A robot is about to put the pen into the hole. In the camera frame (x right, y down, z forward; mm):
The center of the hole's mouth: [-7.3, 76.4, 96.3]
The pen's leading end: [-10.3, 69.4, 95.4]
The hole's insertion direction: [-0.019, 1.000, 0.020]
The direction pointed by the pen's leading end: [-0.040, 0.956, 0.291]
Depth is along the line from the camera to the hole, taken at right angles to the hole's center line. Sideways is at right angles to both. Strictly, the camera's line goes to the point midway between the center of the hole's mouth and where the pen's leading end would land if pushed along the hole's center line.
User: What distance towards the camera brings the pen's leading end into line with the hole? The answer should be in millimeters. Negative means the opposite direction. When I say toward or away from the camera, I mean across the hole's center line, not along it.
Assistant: -0.5
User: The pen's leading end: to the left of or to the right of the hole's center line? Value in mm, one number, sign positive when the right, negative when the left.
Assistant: -3.1
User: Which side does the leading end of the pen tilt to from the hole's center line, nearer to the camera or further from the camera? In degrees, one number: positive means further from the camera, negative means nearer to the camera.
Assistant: 16
